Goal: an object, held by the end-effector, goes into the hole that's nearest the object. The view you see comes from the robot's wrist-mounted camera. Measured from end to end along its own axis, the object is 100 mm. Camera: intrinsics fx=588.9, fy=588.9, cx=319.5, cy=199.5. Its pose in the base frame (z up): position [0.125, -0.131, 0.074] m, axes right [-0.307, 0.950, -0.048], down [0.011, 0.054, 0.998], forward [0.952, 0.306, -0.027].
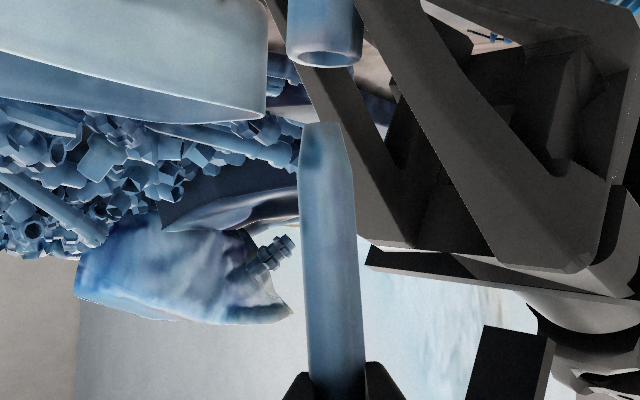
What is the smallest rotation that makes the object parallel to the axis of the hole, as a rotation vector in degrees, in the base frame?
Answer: [7, 2, 0]

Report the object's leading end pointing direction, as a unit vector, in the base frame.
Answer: [0.03, -0.11, -0.99]

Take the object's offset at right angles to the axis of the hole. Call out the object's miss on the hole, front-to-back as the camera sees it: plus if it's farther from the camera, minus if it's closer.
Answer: -7.8 mm

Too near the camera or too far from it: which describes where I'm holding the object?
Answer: Too near the camera.

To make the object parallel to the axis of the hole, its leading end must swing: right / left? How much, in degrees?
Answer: right, 7 degrees

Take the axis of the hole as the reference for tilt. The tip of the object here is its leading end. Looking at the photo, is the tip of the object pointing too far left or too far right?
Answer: It's pointing too far left.

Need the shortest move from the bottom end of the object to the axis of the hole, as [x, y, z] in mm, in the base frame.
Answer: [7.5, 2.3, 0.0]

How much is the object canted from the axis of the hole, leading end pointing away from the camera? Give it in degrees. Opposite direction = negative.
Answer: 0
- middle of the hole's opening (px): (323, 58)
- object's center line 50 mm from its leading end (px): (339, 394)
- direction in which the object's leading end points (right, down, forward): [-0.07, -1.00, 0.02]
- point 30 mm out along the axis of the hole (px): (316, 208)
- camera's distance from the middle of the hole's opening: 12.1 cm
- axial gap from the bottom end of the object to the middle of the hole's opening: 14.5 mm
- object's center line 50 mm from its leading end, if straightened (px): (307, 395)
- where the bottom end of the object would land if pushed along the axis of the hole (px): (324, 47)
